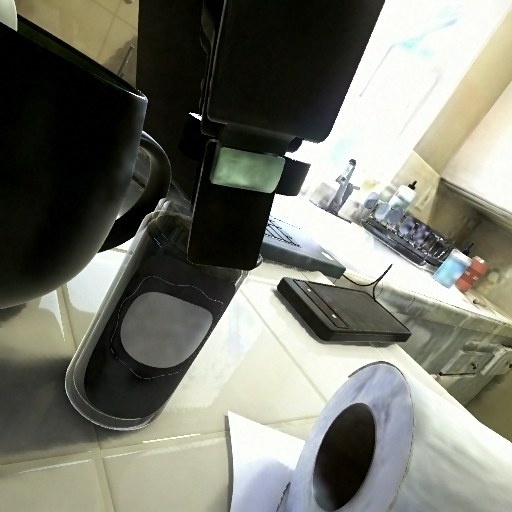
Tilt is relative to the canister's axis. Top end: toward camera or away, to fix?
away
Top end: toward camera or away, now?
toward
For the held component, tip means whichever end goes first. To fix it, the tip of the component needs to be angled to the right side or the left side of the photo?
It needs to be angled to the left side.
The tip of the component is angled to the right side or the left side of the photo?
It is angled to the right side.
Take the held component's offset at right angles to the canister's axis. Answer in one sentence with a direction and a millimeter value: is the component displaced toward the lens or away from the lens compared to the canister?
It is displaced 1.9 mm away from the lens.
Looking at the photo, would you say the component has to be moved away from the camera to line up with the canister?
No
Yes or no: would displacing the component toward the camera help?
Yes
